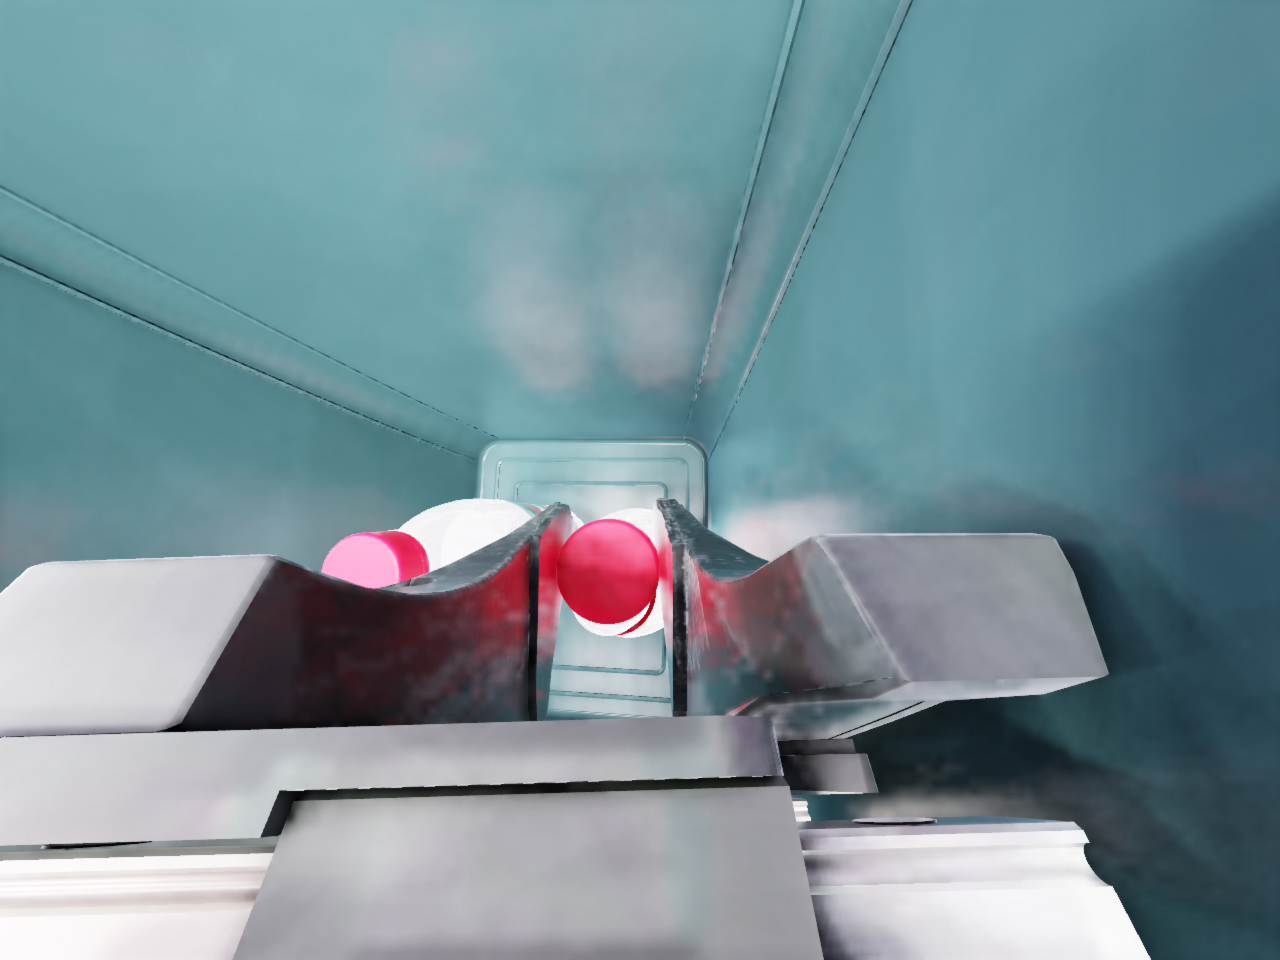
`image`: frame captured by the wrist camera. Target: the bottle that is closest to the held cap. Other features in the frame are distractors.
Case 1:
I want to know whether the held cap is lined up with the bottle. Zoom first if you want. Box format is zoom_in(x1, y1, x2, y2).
zoom_in(480, 410, 740, 670)
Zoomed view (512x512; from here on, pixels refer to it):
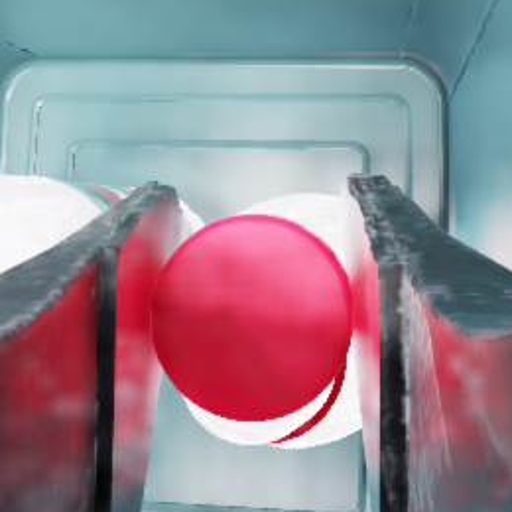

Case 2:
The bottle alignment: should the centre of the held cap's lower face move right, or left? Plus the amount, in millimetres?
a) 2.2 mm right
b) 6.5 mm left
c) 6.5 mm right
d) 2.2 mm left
d

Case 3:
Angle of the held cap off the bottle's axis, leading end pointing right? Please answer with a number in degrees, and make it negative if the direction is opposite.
-5

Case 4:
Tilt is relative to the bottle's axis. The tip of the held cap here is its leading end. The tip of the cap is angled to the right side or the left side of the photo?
It is angled to the left side.

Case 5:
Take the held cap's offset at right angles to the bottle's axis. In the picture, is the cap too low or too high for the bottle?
It's too high in the picture.

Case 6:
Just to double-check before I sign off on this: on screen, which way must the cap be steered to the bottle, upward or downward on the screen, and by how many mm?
Downward, 10.7 mm
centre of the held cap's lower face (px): (258, 308)
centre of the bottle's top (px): (248, 370)
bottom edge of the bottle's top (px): (248, 446)
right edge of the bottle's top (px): (322, 372)
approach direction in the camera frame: [0.10, 0.10, 0.99]
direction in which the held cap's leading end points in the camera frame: [0.02, 0.12, 0.99]

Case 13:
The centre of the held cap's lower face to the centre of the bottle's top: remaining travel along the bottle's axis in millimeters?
Can't tell exactly from nearly end-on: about 0 to 9 mm. A look from the side would help.
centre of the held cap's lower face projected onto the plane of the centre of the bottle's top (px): (262, 306)
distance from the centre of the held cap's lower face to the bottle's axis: 10.9 mm
